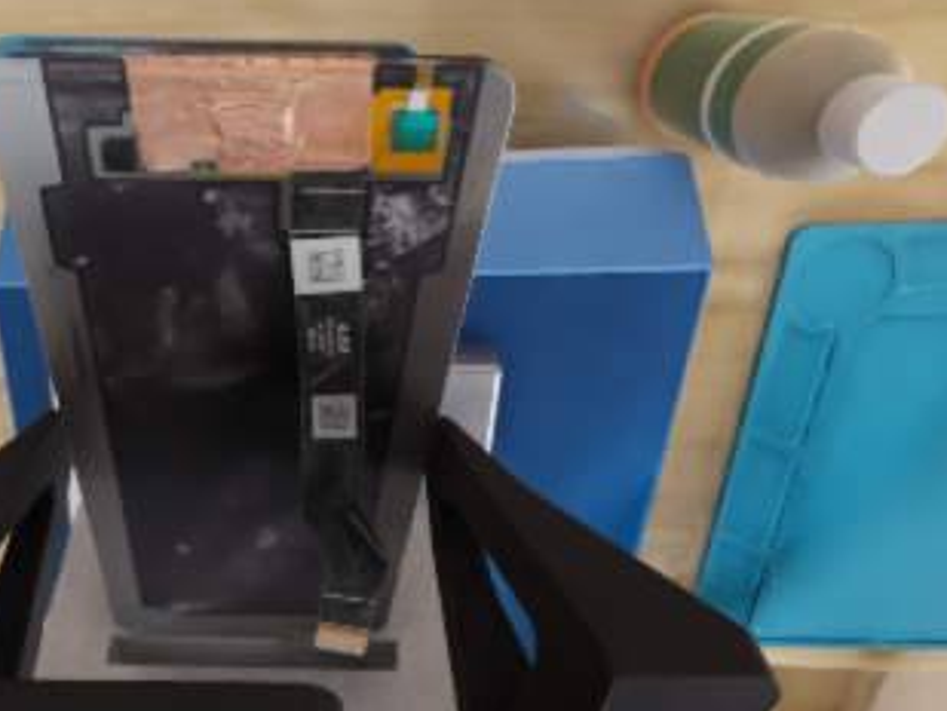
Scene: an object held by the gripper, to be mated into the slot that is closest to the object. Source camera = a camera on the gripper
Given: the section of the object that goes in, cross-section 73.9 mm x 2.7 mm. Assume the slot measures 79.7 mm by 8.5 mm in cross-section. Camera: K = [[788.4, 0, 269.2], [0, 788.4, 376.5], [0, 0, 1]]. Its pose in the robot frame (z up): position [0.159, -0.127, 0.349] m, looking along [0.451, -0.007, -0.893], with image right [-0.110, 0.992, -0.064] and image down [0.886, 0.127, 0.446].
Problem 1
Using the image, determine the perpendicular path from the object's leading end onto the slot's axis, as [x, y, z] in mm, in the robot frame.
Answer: [1.4, 0.7, 4.4]

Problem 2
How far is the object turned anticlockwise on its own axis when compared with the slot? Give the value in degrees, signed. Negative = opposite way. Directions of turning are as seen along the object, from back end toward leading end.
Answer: 2

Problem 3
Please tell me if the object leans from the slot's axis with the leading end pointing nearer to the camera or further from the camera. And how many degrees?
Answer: 1 degree further

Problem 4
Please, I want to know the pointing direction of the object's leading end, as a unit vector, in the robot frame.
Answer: [0.95, 0.07, -0.31]

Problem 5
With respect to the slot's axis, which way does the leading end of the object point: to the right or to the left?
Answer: left

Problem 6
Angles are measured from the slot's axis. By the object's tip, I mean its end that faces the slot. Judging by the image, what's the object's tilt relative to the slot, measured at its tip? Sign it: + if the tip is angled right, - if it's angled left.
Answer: -4°

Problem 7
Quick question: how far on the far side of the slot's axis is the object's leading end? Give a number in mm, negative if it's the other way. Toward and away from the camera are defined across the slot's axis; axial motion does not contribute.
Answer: 5

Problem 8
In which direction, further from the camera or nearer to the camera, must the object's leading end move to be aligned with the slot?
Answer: nearer
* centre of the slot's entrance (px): (251, 653)
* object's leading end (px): (249, 628)
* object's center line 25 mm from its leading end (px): (249, 580)
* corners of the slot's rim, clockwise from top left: (111, 635), (397, 641), (399, 671), (105, 664)
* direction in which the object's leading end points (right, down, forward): [-0.02, 0.71, 0.70]
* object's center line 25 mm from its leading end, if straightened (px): (242, 580)
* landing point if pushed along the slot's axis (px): (250, 637)
